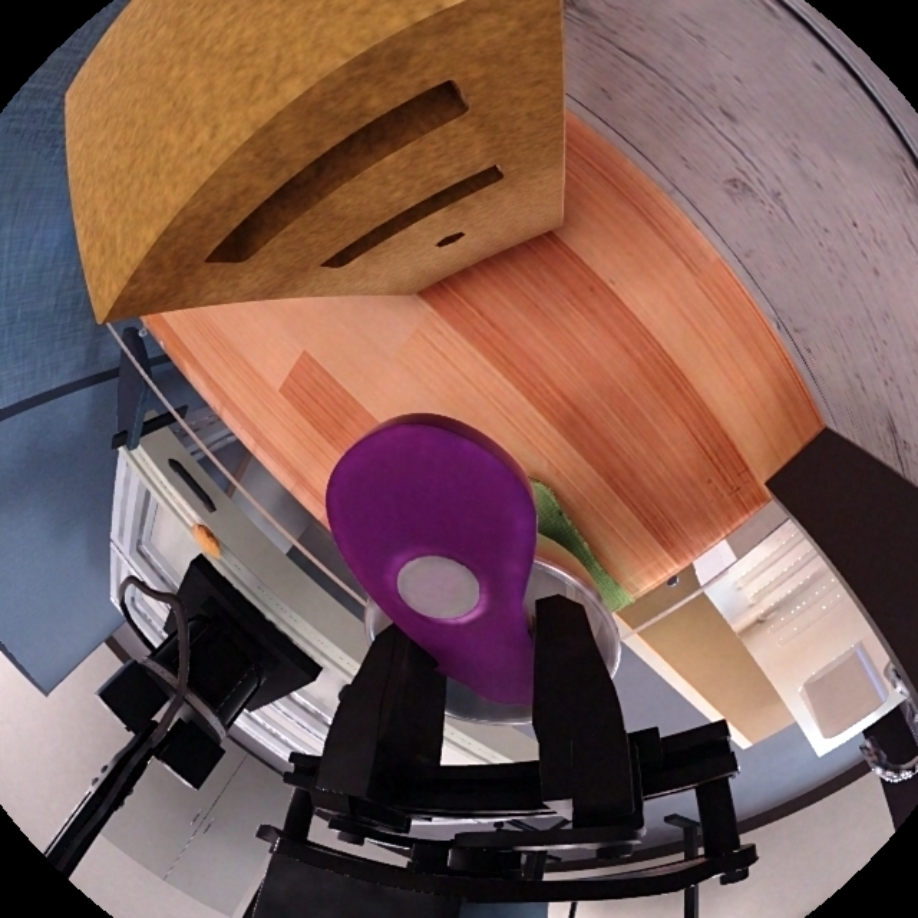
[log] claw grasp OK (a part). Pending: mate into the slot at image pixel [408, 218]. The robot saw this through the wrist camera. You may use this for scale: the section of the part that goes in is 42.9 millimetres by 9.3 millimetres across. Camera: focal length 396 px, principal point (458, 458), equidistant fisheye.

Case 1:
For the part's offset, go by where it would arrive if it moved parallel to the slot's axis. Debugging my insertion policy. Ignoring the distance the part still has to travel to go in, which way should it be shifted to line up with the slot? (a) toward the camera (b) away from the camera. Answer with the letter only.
b
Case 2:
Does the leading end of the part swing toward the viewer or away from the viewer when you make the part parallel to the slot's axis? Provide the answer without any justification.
Away
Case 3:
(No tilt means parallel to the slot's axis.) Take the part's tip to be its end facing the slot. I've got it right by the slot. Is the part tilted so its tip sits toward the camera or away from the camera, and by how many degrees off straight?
Tip toward the camera, 3°
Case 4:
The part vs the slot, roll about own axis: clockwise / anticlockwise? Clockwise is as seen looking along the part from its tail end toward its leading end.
Clockwise
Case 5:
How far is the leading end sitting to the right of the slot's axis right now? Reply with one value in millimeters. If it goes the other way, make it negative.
-22.6
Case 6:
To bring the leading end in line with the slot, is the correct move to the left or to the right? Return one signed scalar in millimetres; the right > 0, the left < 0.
22.6
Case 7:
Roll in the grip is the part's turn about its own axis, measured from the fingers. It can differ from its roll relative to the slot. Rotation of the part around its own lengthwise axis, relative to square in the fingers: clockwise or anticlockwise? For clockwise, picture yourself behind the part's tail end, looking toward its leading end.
Clockwise
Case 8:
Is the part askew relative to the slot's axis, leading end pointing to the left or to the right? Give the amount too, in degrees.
Right, 1°
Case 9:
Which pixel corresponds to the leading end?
(381, 424)
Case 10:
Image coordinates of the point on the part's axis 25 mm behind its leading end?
(436, 533)
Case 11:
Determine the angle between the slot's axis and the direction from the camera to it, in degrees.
70°
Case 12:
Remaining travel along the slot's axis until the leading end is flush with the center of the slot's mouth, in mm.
37.5 mm
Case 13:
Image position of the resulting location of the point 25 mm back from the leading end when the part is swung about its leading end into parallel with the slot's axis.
(438, 534)
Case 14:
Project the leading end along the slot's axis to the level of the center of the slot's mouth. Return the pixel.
(299, 251)
